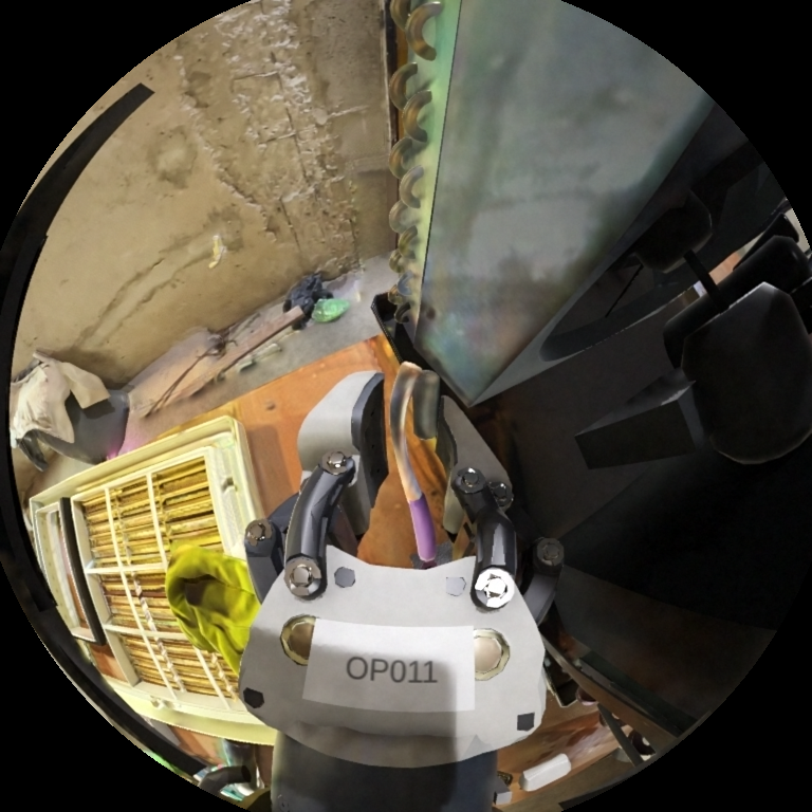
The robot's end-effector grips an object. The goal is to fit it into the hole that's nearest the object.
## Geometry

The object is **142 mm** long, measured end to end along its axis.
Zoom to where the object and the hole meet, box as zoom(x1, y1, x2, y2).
zoom(380, 480, 490, 590)
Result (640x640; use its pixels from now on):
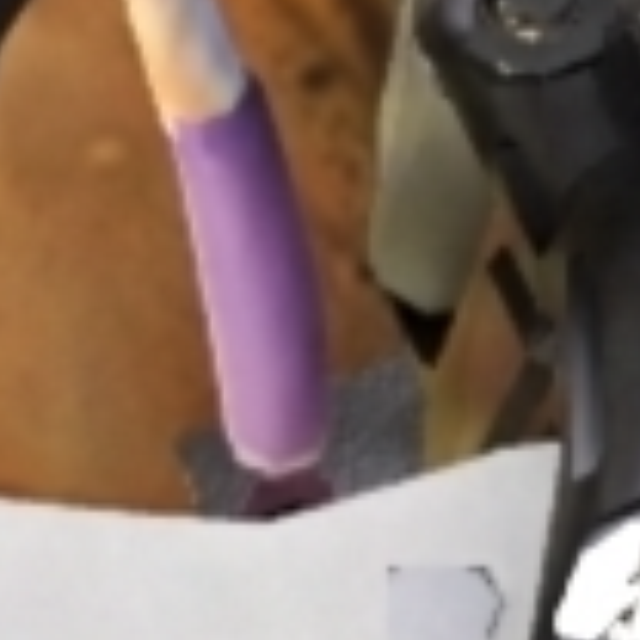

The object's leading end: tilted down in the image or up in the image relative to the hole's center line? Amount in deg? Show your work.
Leading end at (280, 431)
50 mm back along its center line: (251, 181)
If it were straight, that would be at (262, 295)
The difference has a component of 121.5 px up in the image
At about 9.2 px/mm, that's 121.5 / 9.2 = 13.2 mm
Its rear end leans asin(13.2 / 50) = 15° that way, so its leading end points down in the image
So: Down, 15°

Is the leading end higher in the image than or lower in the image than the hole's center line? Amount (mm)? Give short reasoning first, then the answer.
Leading end at (280, 431), hole at (292, 518)
Gap along the axis ≈ 12.1 mm
Pushed straight in, it lands at (283, 455)
Its miss has a component of 63.5 px up in the image
Scale that way ≈ 7.34 px/mm
Offset = 63.5 / 7.34 = 8.7 mm
So: Higher, 8.7 mm

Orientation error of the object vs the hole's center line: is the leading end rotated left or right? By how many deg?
Right, 1°

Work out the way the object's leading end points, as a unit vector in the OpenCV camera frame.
[0.11, 0.86, 0.51]

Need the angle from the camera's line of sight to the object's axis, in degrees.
31°
